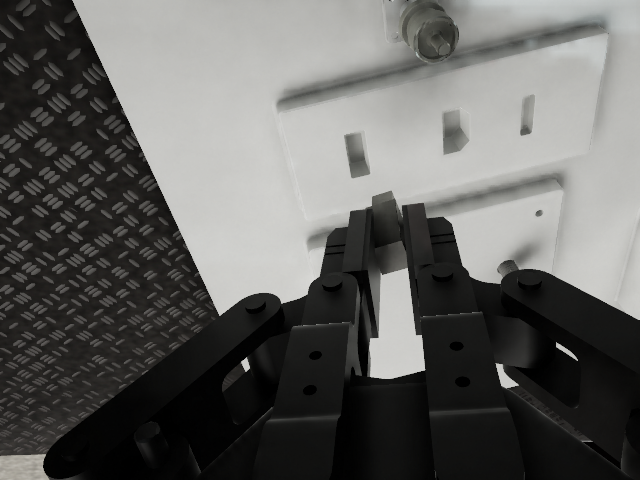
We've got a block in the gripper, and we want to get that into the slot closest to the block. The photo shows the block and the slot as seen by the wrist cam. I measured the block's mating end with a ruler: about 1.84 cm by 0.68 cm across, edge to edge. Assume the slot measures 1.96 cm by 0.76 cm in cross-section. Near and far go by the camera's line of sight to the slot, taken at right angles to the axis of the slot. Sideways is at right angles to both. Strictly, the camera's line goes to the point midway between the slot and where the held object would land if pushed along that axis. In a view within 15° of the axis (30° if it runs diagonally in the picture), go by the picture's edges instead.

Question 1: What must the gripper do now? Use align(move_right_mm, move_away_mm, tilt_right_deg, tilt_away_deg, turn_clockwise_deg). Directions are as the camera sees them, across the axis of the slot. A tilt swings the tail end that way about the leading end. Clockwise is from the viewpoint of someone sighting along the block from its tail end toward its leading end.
align(-2.8, -6.8, 10, 14, 12)
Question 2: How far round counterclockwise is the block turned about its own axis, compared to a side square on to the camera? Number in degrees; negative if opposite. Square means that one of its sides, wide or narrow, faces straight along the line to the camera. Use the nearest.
18
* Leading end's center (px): (390, 216)
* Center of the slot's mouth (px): (357, 155)
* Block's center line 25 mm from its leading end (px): (391, 257)
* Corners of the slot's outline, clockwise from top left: (344, 135), (364, 130), (370, 174), (351, 178)
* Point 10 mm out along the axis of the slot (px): (363, 170)
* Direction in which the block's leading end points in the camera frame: [0.10, -0.52, 0.85]
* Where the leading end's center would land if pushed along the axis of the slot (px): (370, 166)
